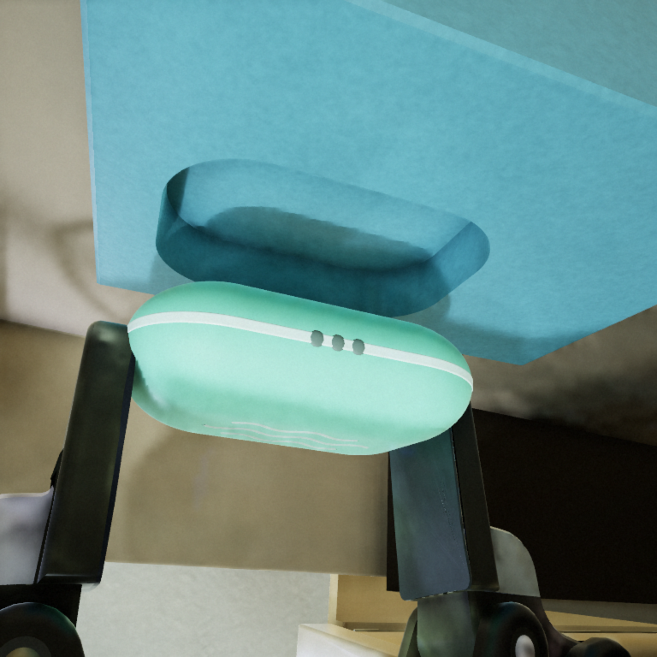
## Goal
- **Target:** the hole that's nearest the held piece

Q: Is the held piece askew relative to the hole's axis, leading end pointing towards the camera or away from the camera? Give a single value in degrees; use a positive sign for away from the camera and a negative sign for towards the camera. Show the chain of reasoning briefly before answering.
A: Leading end at (300, 326)
20 mm back along its center line: (289, 429)
If it were straight, that would be at (292, 429)
The difference has a component of 0.6 px away from the camera
At about 1.23 px/mm, that's 0.6 / 1.23 = 0.5 mm
Its rear end leans asin(0.5 / 20) = 1° that way, so its leading end points towards the camera
=> -1
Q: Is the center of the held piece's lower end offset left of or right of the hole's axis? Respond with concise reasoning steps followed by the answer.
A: Leading end at (300, 326), hole at (319, 256)
Gap along the axis ≈ 14.4 mm
Pushed straight in, it lands at (305, 260)
Its miss has a component of 13.1 px left
Scale that way ≈ 4.99 px/mm
Offset = 13.1 / 4.99 = 2.6 mm
=> left
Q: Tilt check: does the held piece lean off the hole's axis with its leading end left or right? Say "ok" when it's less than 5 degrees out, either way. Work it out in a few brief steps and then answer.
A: Leading end at (300, 326)
20 mm back along its center line: (289, 429)
If it were straight, that would be at (292, 429)
The difference has a component of 2.8 px left
At about 5.61 px/mm, that's 2.8 / 5.61 = 0.5 mm
Its rear end leans asin(0.5 / 20) = 1° that way, so its leading end points right
=> ok
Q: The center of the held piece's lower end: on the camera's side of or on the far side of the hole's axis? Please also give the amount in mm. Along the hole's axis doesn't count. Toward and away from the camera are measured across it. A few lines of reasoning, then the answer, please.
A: Leading end at (300, 326), hole at (319, 256)
Gap along the axis ≈ 14.4 mm
Pushed straight in, it lands at (305, 260)
Its miss has a component of 5.3 px away from the camera
Scale that way ≈ 2.51 px/mm
Offset = 5.3 / 2.51 = 2.1 mm
=> far side, 2.1 mm
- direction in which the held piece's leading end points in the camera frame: [0.08, -0.93, 0.37]
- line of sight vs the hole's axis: 60 degrees
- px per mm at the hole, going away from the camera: 2.6
